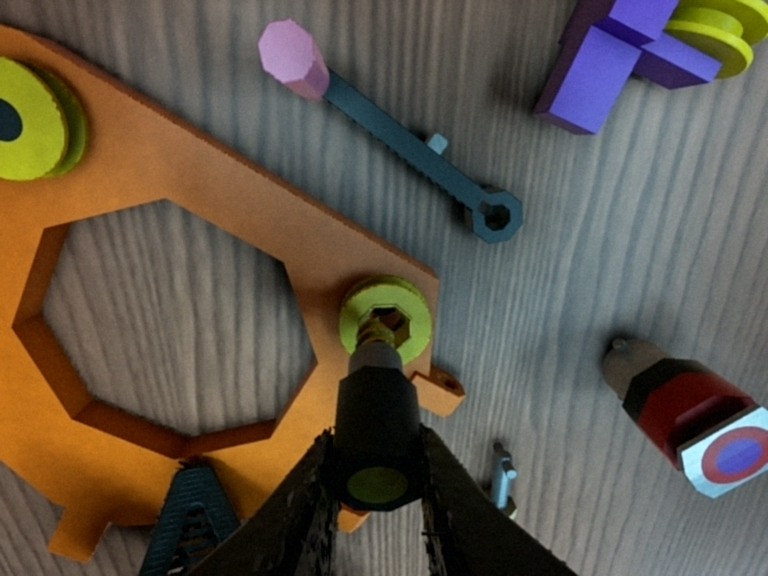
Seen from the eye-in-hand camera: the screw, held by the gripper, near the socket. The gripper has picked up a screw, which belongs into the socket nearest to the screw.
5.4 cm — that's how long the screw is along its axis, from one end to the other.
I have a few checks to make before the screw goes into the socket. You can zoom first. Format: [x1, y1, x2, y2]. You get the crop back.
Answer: [240, 240, 470, 470]
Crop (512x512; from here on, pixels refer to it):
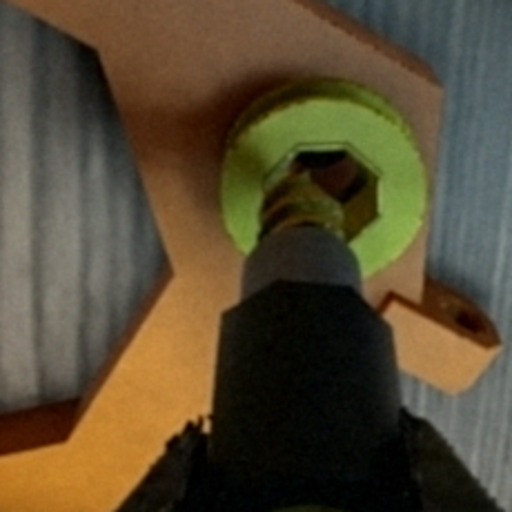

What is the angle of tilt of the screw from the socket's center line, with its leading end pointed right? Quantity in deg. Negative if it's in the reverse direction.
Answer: 1.4

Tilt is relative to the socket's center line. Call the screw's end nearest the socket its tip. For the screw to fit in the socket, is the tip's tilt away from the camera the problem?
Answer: No

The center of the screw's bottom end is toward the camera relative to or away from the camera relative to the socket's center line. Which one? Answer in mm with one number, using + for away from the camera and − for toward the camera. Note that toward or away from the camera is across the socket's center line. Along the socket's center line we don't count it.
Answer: -5.9
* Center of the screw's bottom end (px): x=299, y=201
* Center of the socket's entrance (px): x=323, y=198
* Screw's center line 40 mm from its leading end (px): x=304, y=428
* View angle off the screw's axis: 37.9 deg
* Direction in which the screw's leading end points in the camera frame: [-0.03, -0.52, 0.85]
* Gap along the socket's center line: 12.0 mm
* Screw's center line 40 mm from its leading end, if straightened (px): x=308, y=377
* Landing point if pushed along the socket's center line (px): x=298, y=167
